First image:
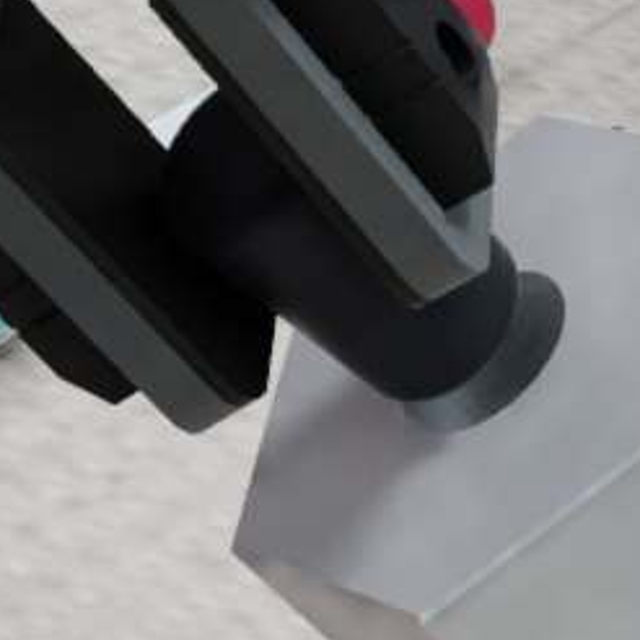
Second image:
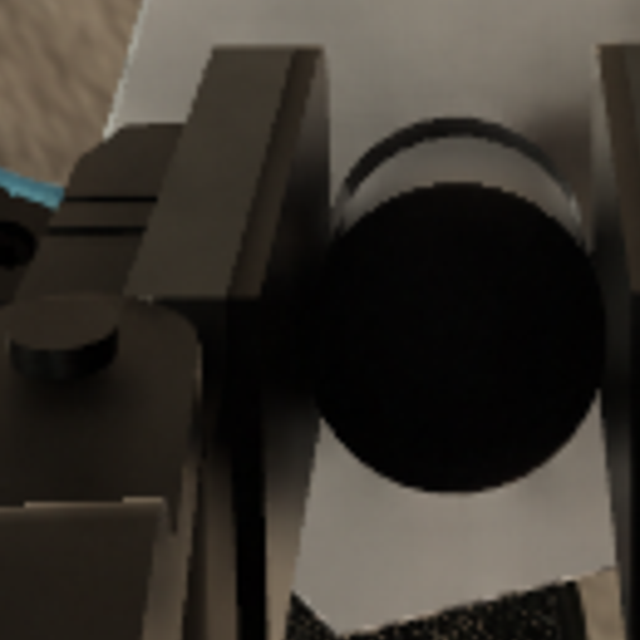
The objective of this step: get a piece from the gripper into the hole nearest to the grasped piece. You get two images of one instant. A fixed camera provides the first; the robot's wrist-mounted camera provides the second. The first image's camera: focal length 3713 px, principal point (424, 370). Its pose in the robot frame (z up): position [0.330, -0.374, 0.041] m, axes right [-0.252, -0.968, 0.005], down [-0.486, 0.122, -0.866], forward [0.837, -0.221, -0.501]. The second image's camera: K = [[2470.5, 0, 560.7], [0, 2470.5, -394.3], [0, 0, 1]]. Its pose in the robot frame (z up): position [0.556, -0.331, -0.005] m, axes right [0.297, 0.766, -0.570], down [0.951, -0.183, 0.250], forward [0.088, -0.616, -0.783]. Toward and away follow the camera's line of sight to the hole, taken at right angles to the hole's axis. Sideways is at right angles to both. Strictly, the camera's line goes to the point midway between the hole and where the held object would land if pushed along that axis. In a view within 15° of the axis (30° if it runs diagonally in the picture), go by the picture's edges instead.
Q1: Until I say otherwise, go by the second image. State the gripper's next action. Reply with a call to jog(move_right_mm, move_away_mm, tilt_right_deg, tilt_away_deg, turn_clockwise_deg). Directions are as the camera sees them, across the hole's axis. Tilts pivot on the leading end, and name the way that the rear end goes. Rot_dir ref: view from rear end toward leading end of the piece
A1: jog(-0.3, 0.2, 0, 10, 0)
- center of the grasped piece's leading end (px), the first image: (447, 322)
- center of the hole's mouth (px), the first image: (482, 351)
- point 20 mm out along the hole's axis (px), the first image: (350, 217)
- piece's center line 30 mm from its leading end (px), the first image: (241, 159)
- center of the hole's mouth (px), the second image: (454, 243)
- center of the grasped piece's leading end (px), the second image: (458, 262)
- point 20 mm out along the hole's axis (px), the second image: (447, 340)
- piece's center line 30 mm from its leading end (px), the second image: (456, 337)
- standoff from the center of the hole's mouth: 4.9 mm
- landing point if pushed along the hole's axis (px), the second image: (459, 241)
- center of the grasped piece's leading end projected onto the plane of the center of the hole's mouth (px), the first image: (479, 354)
